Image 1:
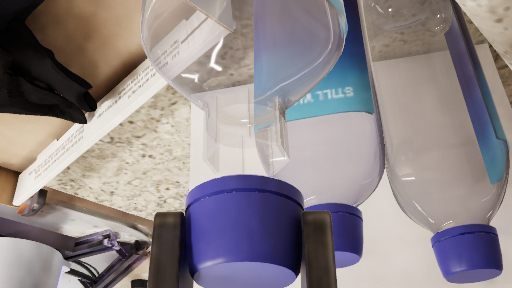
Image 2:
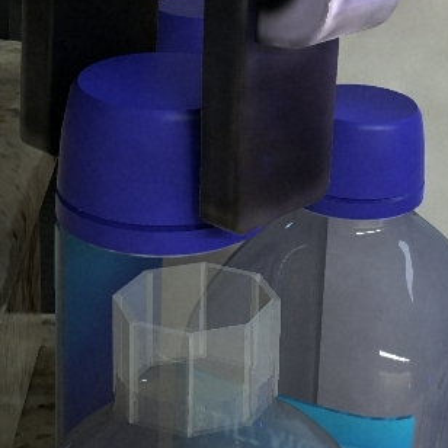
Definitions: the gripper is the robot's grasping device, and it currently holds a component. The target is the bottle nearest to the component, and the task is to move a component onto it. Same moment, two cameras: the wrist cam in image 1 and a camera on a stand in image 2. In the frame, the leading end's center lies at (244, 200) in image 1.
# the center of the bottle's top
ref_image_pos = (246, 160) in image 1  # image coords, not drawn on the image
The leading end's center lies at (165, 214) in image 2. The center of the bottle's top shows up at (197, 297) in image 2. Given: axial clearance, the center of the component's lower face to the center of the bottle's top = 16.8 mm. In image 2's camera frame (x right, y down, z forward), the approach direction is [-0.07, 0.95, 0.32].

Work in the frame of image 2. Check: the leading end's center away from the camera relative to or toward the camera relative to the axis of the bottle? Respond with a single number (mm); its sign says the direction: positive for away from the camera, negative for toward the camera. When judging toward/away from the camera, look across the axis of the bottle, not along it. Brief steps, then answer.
Image 2: leading end at (165, 214), bottle at (197, 297)
Image 1: leading end at (244, 200), bottle at (246, 160)
Let g be the gap along the axis, d the offset away from image 2's camera, and s the offset to the right in image 2
s ≈ -5.0 mm
In image 2 it looks 12.4 mm out along the axis: 0.89 g + 0.45 d + 0.01 s = 12.4
In image 1 it looks -0.7 mm across the axis (right is positive): 0.73 d - 0.69 s = -0.7
Solving: g = 16.9 mm, d = -5.7 mm
So: -5.7

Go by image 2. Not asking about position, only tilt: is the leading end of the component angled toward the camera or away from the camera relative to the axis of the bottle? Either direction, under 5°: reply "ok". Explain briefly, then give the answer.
If it were straight, the component would be seen about 66° from end-on
It's seen about 65° from end-on
Its tail end leans 66 - 65 = 1° toward the camera, so its leading end points away from the camera
So: ok

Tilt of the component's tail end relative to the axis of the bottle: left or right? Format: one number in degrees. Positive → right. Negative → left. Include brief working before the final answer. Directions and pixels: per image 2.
Leading end at (165, 214)
20 mm back along its center line: (166, 89)
If it were straight, that would be at (166, 88)
The difference has a component of 0.3 px right
At about 7.01 px/mm, that's 0.3 / 7.01 = 0.0 mm
Its tail end leans asin(0.0 / 20) = 0° that way
So: 0

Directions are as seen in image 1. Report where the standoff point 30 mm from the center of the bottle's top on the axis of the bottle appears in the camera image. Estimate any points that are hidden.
(249, 257)

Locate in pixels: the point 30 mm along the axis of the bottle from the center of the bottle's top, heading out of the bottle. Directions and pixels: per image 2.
(200, 119)

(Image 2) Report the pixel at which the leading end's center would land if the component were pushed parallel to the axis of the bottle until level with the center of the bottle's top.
(164, 314)

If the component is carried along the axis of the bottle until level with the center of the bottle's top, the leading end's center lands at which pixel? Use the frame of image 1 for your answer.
(243, 147)

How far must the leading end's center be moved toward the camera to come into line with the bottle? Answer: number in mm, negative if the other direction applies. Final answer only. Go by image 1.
-7.6

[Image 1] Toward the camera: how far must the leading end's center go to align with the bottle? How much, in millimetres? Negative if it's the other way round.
-7.6
